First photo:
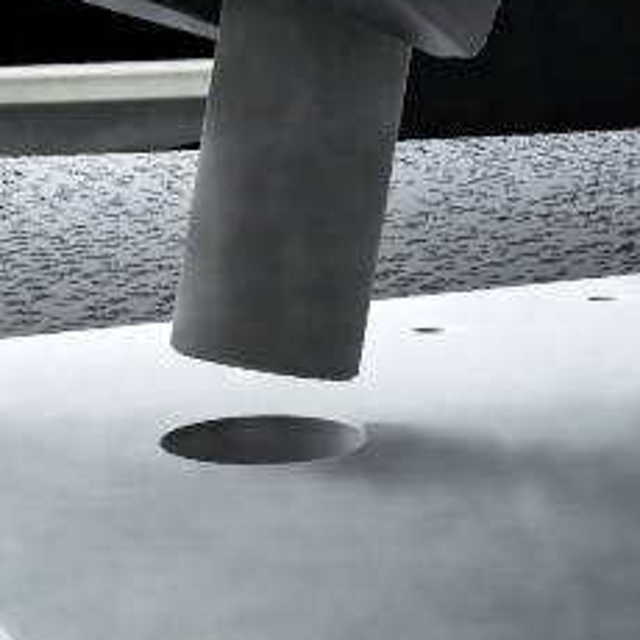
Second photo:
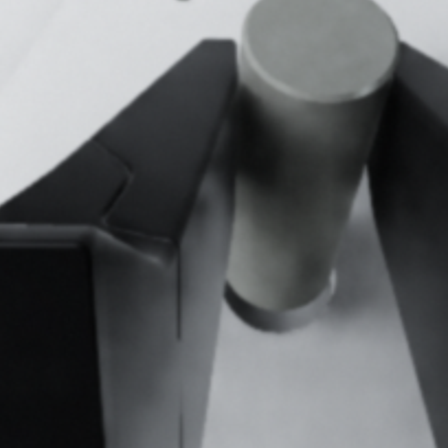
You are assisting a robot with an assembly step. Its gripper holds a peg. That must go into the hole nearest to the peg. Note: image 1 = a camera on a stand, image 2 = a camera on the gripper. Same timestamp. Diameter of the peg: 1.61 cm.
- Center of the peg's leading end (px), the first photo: (262, 364)
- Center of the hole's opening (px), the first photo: (262, 437)
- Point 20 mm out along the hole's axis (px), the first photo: (255, 201)
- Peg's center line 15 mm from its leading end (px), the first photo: (291, 188)
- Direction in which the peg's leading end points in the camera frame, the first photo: [-0.15, 0.99, 0.04]
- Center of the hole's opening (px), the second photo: (277, 274)
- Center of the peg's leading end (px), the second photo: (276, 260)
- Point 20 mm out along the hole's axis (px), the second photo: (279, 235)
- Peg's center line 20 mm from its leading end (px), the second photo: (291, 188)
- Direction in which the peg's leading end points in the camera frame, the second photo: [-0.05, 0.60, 0.80]
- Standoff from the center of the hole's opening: 0.62 cm
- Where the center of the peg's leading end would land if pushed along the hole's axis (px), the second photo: (276, 271)
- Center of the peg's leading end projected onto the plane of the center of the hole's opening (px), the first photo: (265, 435)
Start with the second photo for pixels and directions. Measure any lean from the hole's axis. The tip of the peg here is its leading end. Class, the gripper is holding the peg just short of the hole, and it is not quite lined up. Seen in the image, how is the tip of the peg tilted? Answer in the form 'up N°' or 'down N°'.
down 11°
